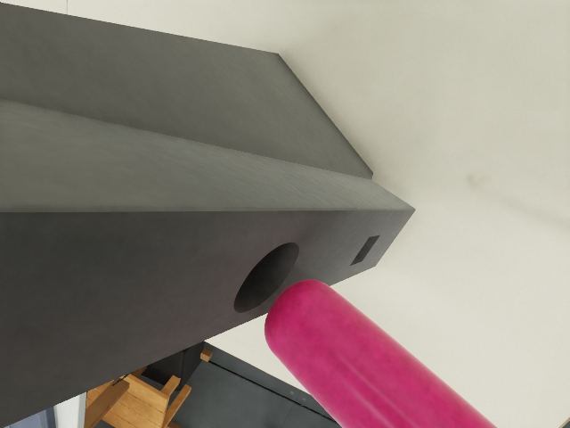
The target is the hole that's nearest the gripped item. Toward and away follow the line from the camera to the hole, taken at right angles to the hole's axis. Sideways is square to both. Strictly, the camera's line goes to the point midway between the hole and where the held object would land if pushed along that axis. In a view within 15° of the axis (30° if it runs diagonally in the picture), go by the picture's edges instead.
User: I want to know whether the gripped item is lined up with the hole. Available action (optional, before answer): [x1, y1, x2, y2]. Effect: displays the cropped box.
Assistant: [170, 128, 470, 428]
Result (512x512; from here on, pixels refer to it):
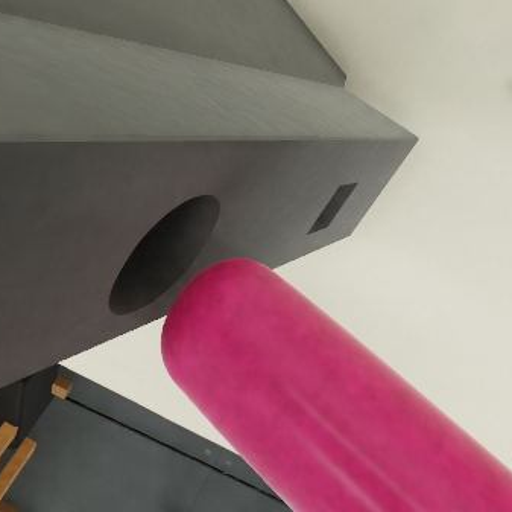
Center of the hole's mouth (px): [167, 255]
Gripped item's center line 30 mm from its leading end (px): [349, 442]
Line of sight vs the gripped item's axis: 74 deg
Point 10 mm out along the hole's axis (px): [215, 301]
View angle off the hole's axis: 69 deg
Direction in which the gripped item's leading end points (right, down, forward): [-0.71, -0.56, 0.42]
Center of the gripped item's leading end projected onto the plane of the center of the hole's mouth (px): [168, 272]
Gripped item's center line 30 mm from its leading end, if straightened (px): [346, 446]
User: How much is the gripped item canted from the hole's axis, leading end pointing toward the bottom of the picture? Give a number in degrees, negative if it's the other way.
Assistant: 1
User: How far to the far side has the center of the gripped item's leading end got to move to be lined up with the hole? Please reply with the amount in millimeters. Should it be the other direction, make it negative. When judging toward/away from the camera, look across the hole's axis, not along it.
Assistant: -5.3
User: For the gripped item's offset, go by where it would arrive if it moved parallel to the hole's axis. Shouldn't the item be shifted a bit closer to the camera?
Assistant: Yes
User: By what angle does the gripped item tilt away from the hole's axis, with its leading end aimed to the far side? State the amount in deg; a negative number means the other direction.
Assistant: -1
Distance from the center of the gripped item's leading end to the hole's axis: 5.5 mm
